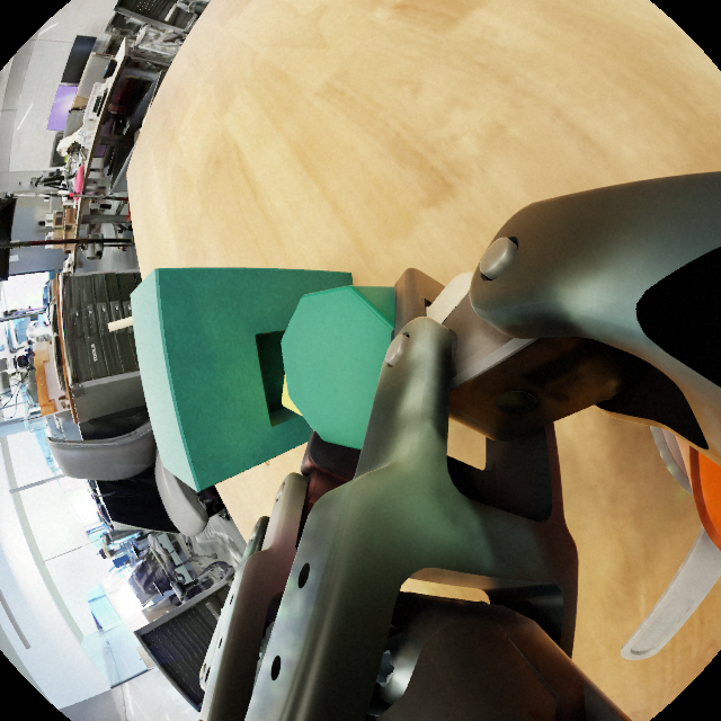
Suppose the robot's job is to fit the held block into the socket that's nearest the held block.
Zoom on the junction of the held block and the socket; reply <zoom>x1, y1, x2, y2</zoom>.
<zoom>80, 140, 460, 520</zoom>
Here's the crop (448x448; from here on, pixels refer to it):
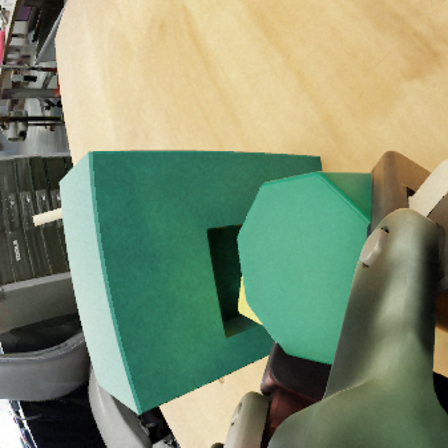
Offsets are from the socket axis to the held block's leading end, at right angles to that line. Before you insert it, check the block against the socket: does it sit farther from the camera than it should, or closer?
Closer
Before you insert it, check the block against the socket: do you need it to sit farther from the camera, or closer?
Farther
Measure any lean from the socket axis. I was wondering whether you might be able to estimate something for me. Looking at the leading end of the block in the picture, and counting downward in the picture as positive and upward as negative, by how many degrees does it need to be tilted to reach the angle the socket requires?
+2°
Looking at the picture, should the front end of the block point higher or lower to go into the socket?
lower
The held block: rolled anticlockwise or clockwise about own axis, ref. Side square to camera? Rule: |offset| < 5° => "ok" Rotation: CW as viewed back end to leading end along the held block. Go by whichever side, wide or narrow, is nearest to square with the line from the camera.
anticlockwise
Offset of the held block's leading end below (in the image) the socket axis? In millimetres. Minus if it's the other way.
-5
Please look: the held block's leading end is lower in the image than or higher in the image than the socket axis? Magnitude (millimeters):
5 mm higher
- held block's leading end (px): (296, 257)
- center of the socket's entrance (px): (257, 273)
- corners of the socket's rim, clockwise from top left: (206, 228), (285, 218), (298, 309), (225, 338)
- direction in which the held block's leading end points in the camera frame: [-0.78, 0.00, 0.63]
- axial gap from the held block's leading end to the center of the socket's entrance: 39 mm
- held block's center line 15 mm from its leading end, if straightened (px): (342, 254)
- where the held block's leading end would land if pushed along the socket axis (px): (211, 262)
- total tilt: 3°
